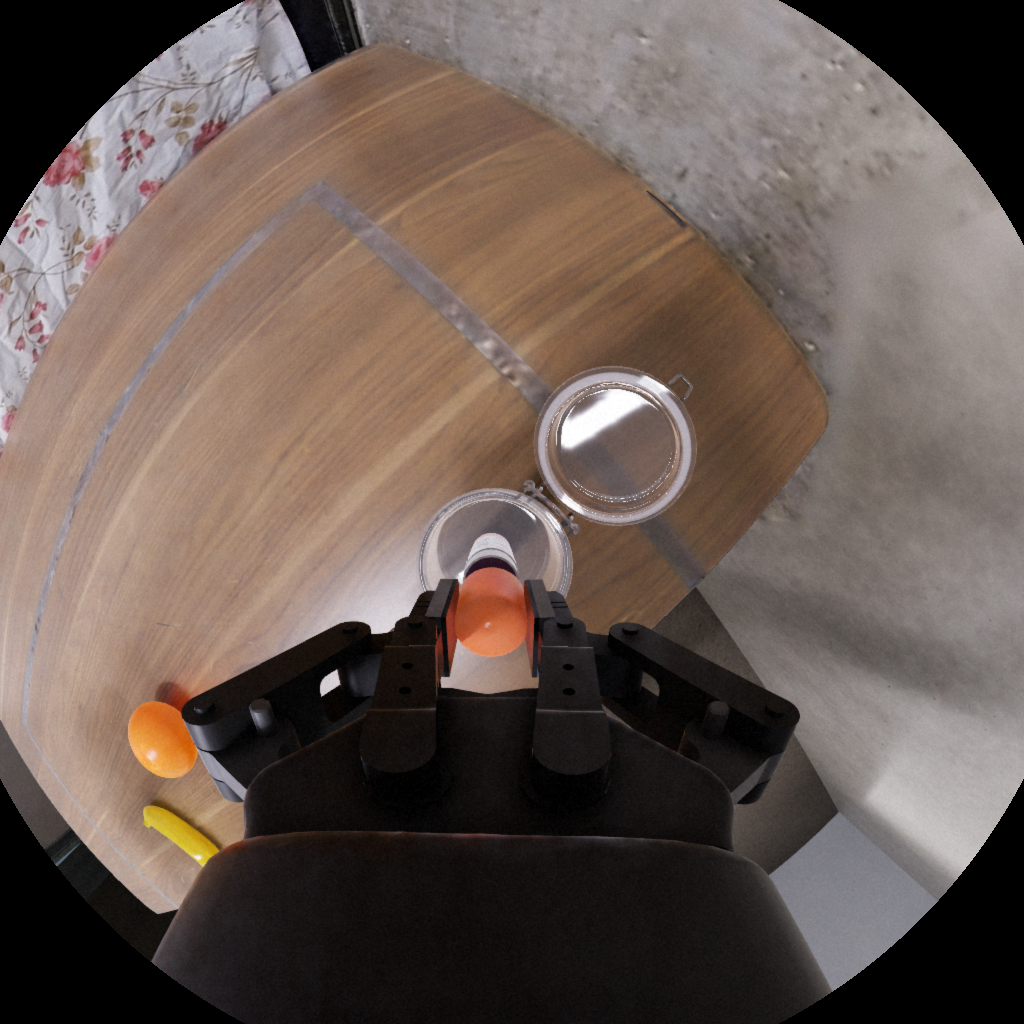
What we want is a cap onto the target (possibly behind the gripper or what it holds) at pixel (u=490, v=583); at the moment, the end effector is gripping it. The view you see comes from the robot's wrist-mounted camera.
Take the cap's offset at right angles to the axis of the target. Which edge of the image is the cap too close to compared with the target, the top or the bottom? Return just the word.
bottom
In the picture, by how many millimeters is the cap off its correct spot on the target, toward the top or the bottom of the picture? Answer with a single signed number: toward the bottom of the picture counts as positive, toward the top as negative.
+3.9 mm
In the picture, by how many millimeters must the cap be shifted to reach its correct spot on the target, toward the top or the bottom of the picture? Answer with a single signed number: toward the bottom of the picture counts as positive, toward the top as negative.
-3.9 mm
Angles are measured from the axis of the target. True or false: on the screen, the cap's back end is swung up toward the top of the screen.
False
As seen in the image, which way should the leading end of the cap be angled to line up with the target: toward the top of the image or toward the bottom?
bottom
